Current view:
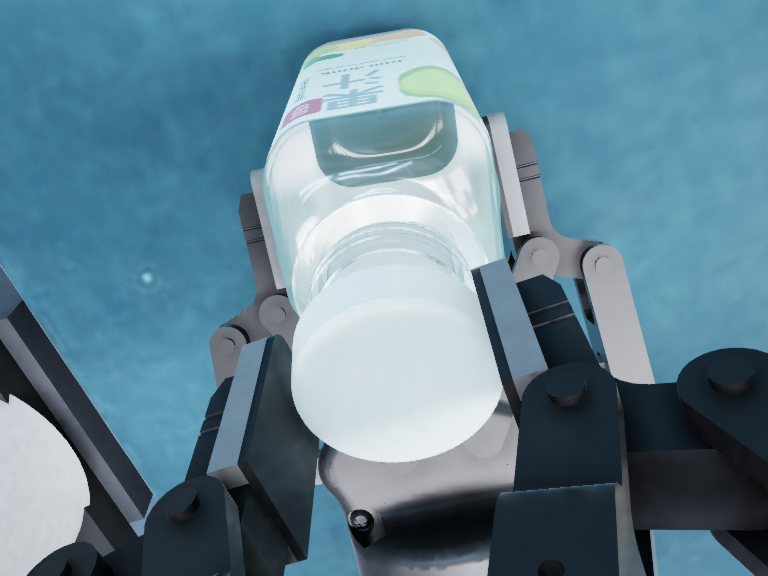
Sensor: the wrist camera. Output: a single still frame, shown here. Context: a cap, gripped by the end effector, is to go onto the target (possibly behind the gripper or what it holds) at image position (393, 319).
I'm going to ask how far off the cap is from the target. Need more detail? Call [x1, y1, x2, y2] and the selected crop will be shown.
[230, 190, 540, 500]
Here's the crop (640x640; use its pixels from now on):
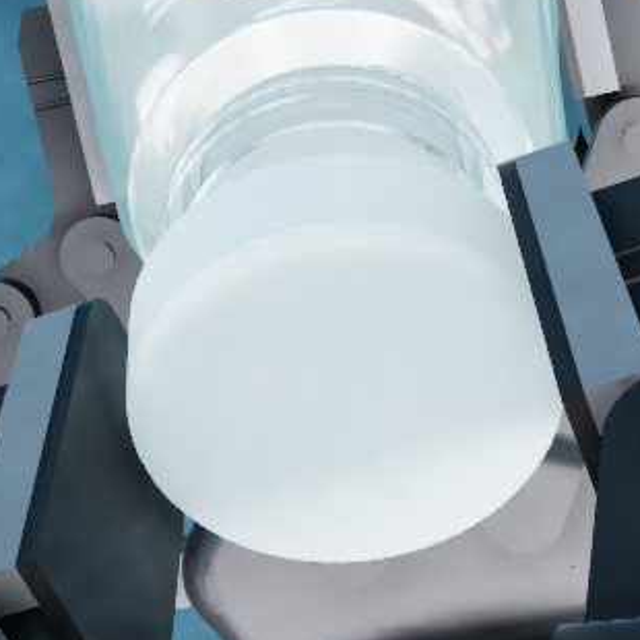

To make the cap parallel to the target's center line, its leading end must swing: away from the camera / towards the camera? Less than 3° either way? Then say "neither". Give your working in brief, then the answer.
If it were straight, the cap would be seen about 33° from end-on
It's seen about 39° from end-on
Its tail end leans 39 - 33 = 6° away from the camera, so its leading end points towards the camera
Answer: away

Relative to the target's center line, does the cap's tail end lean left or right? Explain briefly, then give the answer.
Leading end at (339, 329)
10 mm back along its center line: (346, 400)
If it were straight, that would be at (342, 391)
The difference has a component of 3.6 px right
At about 11.4 px/mm, that's 3.6 / 11.4 = 0.3 mm
Its tail end leans asin(0.3 / 10) = 2° that way, so its leading end points left
Answer: right
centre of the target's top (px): (337, 266)
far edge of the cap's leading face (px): (346, 482)
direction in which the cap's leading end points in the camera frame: [-0.05, -0.55, 0.83]
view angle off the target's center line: 30°
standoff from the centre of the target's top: 11.4 mm
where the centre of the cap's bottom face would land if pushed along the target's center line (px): (336, 268)
